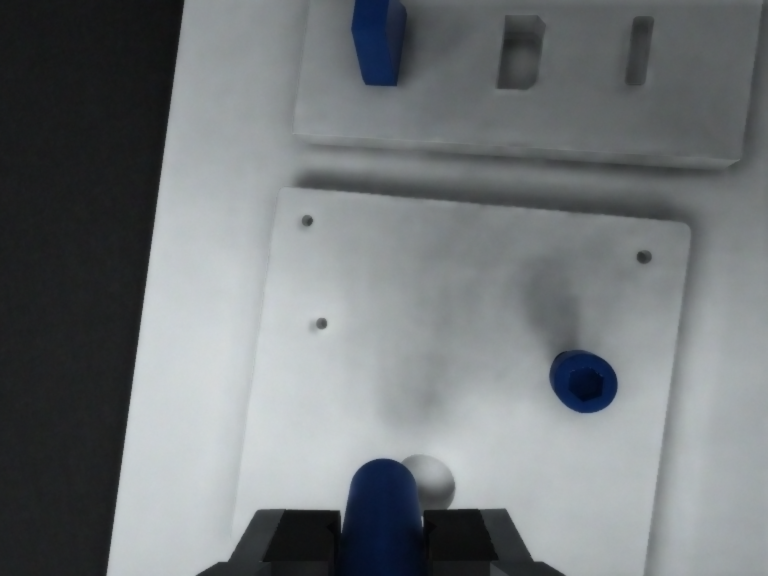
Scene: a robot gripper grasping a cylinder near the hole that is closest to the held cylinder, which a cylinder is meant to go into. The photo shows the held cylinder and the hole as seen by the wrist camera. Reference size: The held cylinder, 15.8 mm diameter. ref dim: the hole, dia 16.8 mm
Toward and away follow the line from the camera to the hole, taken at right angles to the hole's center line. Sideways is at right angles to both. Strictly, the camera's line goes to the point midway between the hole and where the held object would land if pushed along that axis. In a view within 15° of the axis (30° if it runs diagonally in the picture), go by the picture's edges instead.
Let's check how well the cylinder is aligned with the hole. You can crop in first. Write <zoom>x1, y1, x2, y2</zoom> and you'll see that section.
<zoom>260, 356, 480, 576</zoom>
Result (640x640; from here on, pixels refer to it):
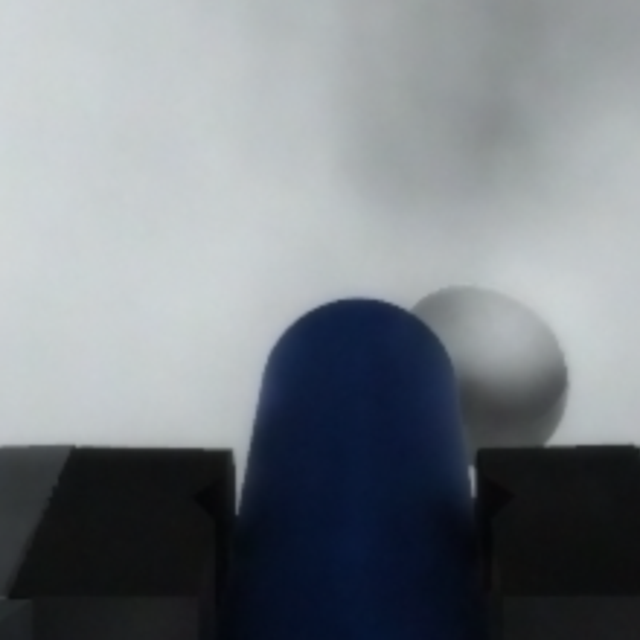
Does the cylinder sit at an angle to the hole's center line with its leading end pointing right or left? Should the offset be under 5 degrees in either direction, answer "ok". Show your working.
Leading end at [359, 393]
20 mm back along its center line: [356, 536]
If it were straight, that would be at [289, 519]
The difference has a component of 67.9 px right
At about 15.69 px/mm, that's 67.9 / 15.69 = 4.3 mm
Its tail end leans asin(4.3 / 20) = 12° that way, so its leading end points left
=> left
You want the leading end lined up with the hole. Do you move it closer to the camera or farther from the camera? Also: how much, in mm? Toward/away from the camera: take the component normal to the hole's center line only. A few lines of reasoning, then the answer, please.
Leading end at [359, 393], hole at [476, 375]
Gap along the axis ≈ 18.5 mm
Pushed straight in, it lands at [403, 311]
Its miss has a component of 22.2 px closer to the camera
Scale that way ≈ 10.4 px/mm
Offset = 22.2 / 10.4 = 2.1 mm
=> farther, 2.1 mm
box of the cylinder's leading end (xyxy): [261, 295, 457, 490]
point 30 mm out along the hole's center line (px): [418, 546]
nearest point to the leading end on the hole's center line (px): [444, 469]
